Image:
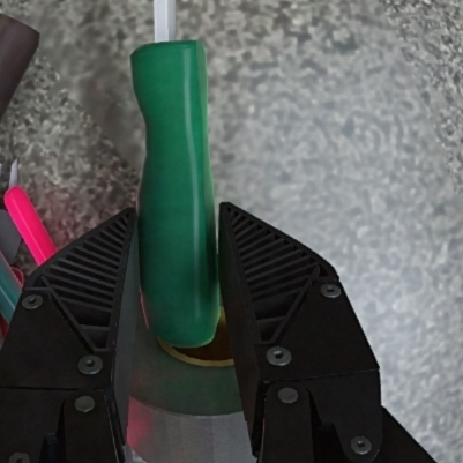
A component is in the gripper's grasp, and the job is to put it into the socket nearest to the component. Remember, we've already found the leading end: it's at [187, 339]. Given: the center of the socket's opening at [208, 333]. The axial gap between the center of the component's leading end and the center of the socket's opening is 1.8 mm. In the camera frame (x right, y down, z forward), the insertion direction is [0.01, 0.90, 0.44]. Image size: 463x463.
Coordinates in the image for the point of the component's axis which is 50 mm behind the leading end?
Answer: [177, 194]
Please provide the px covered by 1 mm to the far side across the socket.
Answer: 1.9
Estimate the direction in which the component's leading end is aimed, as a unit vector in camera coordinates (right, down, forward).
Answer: [0.04, 0.97, 0.25]
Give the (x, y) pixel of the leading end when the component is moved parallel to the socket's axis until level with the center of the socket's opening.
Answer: [188, 343]
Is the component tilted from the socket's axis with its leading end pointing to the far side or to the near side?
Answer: Near side
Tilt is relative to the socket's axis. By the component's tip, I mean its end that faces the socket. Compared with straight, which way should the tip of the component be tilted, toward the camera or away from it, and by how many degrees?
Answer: Away from the camera, 12°
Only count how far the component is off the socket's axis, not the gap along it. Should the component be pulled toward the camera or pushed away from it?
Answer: pushed
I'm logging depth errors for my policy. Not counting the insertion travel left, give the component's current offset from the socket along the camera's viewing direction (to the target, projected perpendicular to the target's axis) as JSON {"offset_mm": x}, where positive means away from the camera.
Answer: {"offset_mm": -4.5}
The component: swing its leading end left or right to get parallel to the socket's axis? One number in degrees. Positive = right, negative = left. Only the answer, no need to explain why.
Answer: -1
